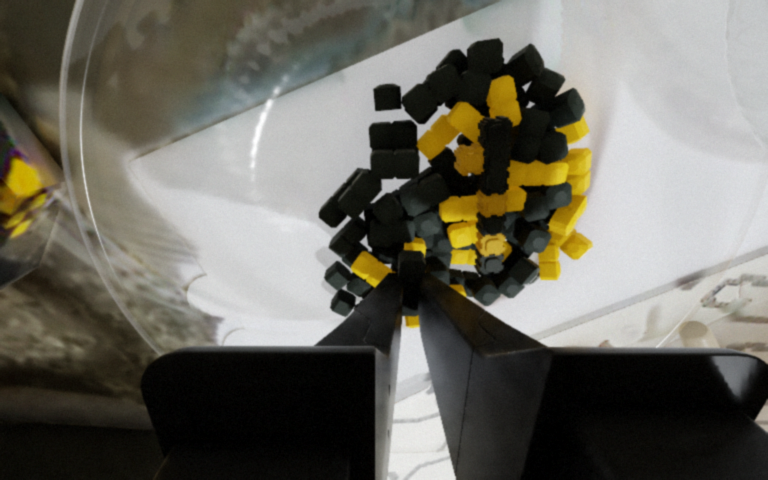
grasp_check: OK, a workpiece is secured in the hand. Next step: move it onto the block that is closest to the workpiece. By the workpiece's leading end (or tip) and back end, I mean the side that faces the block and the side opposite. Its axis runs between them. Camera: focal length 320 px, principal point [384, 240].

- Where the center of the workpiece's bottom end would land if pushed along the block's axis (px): [407, 268]
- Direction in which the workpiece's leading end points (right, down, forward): [-0.01, -0.49, 0.87]
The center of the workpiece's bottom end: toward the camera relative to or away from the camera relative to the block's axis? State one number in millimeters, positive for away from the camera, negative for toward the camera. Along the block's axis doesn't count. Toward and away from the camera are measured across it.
2.1
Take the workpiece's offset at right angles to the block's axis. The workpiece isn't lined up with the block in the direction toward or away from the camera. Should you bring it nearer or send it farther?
Nearer
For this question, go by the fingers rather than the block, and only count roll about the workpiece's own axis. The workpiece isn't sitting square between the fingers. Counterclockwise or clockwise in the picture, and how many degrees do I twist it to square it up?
Counterclockwise, 2°
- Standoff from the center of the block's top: 7.0 mm
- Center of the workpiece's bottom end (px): [408, 278]
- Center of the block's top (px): [414, 262]
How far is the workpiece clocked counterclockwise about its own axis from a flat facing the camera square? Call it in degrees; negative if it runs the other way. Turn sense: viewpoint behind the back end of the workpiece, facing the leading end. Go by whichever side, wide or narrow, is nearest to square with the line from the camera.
-11
